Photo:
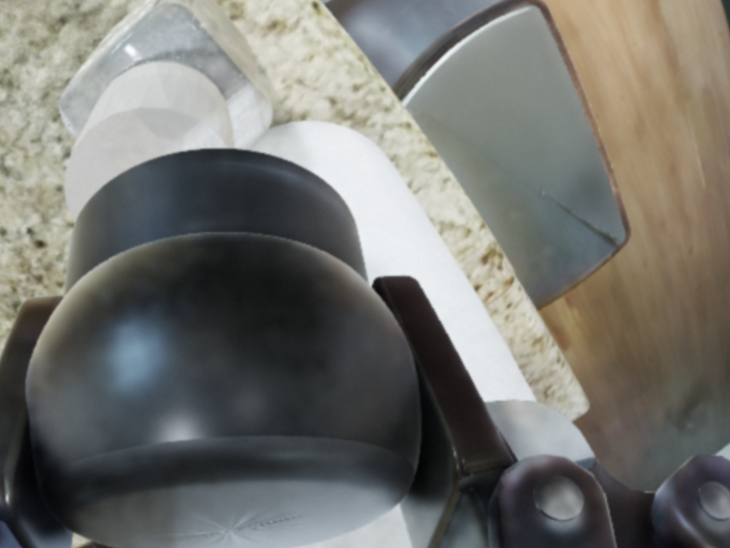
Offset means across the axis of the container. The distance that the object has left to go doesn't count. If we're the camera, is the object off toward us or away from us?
toward us
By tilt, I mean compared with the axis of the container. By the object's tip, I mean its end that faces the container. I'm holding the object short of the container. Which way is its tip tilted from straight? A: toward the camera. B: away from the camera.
A
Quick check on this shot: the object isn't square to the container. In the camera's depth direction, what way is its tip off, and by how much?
Toward the camera, 14°
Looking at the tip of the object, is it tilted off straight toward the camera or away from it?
Toward
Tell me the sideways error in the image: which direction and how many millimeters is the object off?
Right, 13.0 mm
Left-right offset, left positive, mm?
-13.0 mm
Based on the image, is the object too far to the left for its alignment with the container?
No
